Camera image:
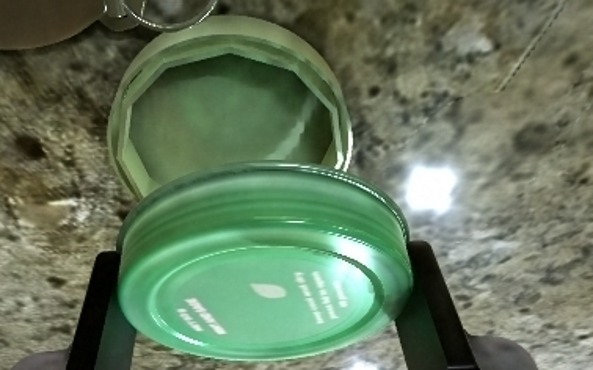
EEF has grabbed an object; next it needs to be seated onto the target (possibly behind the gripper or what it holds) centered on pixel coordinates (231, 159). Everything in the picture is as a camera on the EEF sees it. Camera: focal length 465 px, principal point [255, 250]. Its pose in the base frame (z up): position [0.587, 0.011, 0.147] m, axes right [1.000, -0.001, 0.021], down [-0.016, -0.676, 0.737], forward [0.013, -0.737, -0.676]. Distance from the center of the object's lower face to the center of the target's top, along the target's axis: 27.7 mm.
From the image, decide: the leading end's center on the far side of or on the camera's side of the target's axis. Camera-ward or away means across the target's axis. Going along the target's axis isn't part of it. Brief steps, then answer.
Leading end at [263, 259], target at [231, 159]
Gap along the axis ≈ 27.7 mm
Pushed straight on, it lands at [260, 189]
Its miss has a component of 30.5 px away from the camera
Scale that way ≈ 2.76 px/mm
Offset = 30.5 / 2.76 = 11.1 mm
=> Far side

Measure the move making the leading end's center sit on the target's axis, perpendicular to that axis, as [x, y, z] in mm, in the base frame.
[-8.1, 11.1, 0.0]

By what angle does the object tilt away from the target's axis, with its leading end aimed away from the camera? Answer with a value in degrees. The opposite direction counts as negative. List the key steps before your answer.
Leading end at [263, 259]
10 mm back along its center line: [264, 294]
If it were straight, that would be at [264, 290]
The difference has a component of 3.8 px away from the camera
At about 2.51 px/mm, that's 3.8 / 2.51 = 1.5 mm
Its rear end leans asin(1.5 / 10) = 9° that way, so its leading end points towards the camera
=> -9

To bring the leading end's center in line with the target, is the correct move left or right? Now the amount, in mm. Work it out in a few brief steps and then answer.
Leading end at [263, 259], target at [231, 159]
Gap along the axis ≈ 27.7 mm
Pushed straight on, it lands at [260, 189]
Its miss has a component of 28.3 px right
Scale that way ≈ 3.47 px/mm
Offset = 28.3 / 3.47 = 8.2 mm
=> Left, 8.2 mm

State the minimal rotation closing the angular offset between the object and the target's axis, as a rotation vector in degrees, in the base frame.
[-9, -1, 0]

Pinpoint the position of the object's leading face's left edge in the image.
[120, 262]

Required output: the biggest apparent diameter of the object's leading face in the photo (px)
292 px

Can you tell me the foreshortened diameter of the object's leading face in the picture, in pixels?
162 px

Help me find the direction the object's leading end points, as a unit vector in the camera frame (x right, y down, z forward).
[-0.03, -0.83, 0.56]

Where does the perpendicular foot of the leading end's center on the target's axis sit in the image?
[229, 229]
